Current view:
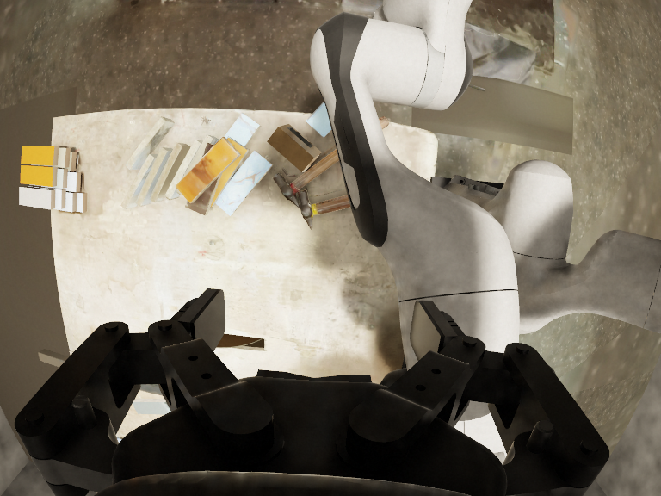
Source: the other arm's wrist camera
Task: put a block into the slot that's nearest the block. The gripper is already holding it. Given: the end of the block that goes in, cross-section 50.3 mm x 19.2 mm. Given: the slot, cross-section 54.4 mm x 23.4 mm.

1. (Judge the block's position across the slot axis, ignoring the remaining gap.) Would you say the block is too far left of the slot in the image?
No

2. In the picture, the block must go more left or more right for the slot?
More left

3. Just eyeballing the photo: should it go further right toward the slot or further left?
It should go further left.
